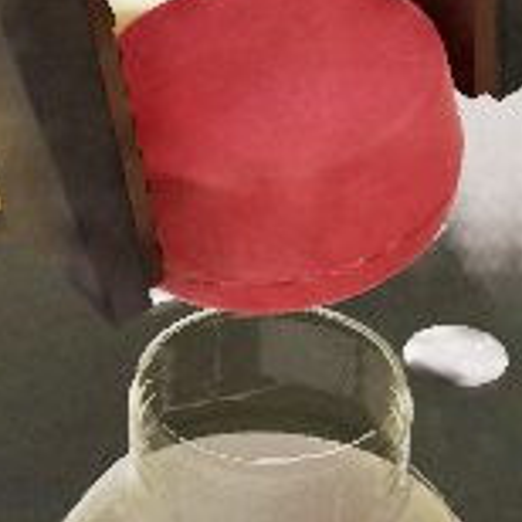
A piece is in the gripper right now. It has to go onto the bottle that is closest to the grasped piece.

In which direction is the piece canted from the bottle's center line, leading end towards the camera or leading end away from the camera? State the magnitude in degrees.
away, 9°
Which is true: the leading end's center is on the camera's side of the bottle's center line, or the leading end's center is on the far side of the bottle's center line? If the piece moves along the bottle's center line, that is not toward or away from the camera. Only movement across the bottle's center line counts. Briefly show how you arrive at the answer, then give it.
Leading end at (284, 200), bottle at (271, 376)
Gap along the axis ≈ 18.1 mm
Pushed straight on, it lands at (279, 337)
Its miss has a component of 39.4 px away from the camera
Scale that way ≈ 5.26 px/mm
Offset = 39.4 / 5.26 = 7.5 mm
Answer: far side
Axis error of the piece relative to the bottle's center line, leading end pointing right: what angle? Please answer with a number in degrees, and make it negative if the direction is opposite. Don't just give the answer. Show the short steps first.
Leading end at (284, 200)
10 mm back along its center line: (271, 126)
If it were straight, that would be at (287, 118)
The difference has a component of 15.6 px left
At about 9.62 px/mm, that's 15.6 / 9.62 = 1.6 mm
Its back end leans asin(1.6 / 10) = 9° that way, so its leading end points right
Answer: 9
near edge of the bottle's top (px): (268, 464)
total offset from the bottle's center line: 7.5 mm
